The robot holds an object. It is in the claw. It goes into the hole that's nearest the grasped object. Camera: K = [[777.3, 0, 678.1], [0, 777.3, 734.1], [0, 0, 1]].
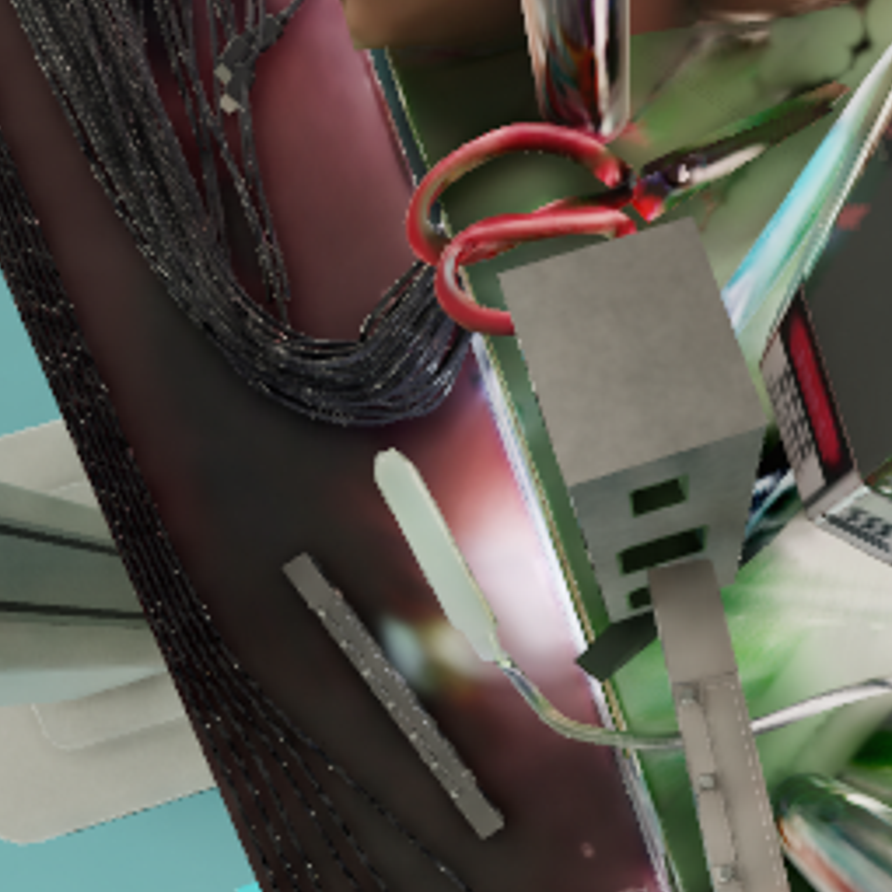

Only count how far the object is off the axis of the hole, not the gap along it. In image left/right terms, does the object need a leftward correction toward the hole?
Yes
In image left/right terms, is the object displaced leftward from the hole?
No
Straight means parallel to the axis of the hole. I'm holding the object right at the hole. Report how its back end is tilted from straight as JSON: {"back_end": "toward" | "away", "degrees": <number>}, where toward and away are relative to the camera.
{"back_end": "toward", "degrees": 5}
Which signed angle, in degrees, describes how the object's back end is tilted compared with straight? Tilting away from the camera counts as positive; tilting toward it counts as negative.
-5°
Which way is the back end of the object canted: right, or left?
It's canted left.
